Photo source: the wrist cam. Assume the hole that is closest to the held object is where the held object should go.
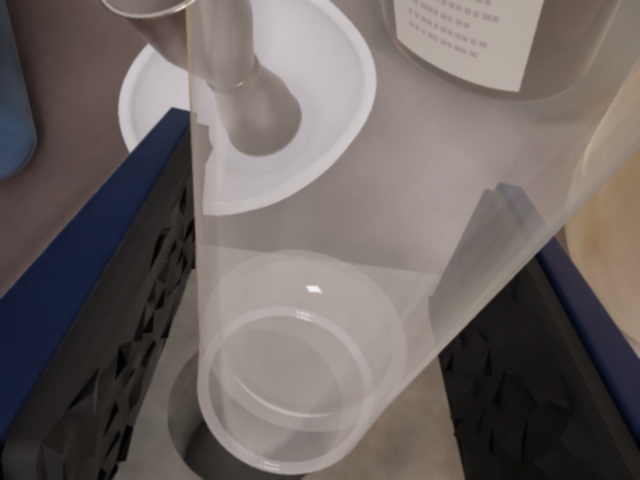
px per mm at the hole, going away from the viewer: 4.1
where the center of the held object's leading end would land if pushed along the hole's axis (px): [282, 427]

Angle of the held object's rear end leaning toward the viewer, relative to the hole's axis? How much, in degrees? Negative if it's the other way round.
2.2

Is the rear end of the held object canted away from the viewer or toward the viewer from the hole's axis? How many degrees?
toward, 2.2 deg
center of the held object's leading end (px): [287, 383]

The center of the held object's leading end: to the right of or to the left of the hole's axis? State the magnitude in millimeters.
right, 6.2 mm

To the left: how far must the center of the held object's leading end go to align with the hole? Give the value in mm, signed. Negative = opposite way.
6.2
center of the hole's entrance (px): [256, 401]

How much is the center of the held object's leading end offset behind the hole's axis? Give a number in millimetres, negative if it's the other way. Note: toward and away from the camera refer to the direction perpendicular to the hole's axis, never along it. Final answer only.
-6.0

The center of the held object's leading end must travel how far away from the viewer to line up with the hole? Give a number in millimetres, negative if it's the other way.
6.0

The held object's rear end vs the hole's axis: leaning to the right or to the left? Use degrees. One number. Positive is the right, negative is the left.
7.0

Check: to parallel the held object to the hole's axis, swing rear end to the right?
no
